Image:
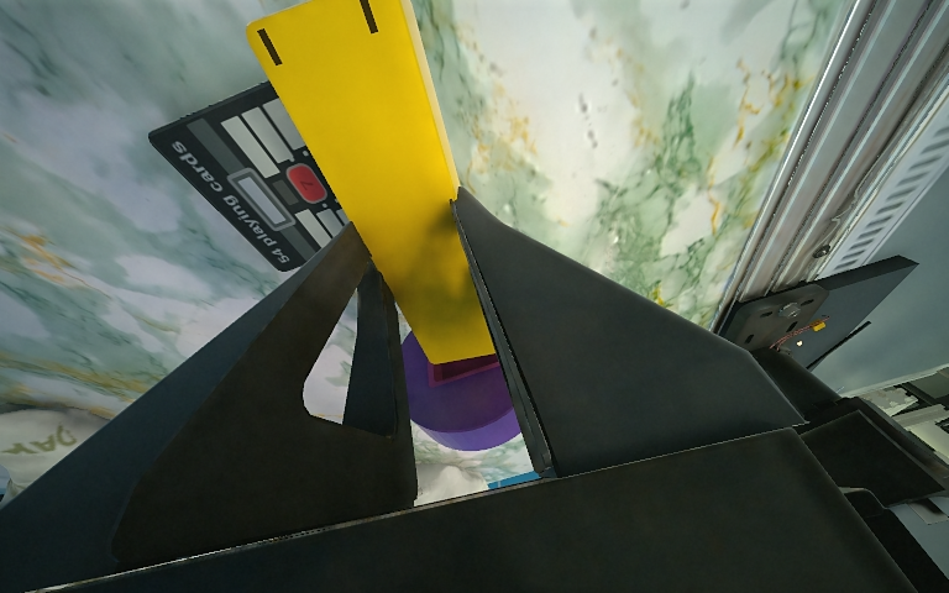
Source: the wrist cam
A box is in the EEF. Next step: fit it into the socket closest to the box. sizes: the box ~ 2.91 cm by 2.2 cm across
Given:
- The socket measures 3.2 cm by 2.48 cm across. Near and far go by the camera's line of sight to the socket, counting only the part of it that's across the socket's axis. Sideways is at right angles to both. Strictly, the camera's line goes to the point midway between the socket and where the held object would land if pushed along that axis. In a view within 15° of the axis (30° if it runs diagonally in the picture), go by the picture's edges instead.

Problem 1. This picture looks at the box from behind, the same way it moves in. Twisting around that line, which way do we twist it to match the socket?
Counterclockwise.
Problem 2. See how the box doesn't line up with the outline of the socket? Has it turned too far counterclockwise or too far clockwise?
clockwise
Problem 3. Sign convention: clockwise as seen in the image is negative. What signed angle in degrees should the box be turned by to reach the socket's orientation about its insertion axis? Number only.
7
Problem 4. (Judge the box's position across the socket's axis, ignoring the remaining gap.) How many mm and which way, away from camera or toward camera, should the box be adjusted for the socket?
6.4 mm away from the camera.
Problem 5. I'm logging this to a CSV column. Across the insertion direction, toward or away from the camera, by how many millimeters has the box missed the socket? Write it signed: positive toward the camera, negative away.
6.4
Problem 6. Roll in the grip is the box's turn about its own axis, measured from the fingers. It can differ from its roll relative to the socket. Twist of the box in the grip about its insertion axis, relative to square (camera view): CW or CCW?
CW
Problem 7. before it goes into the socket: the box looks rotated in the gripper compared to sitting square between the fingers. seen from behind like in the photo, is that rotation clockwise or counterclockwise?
clockwise
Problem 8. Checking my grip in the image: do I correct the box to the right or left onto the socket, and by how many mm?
Left, 2.7 mm
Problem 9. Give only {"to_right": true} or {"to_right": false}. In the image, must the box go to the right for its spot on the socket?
{"to_right": false}
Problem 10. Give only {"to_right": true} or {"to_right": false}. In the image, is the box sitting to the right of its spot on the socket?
{"to_right": true}
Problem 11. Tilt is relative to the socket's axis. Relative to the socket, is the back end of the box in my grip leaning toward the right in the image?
Yes
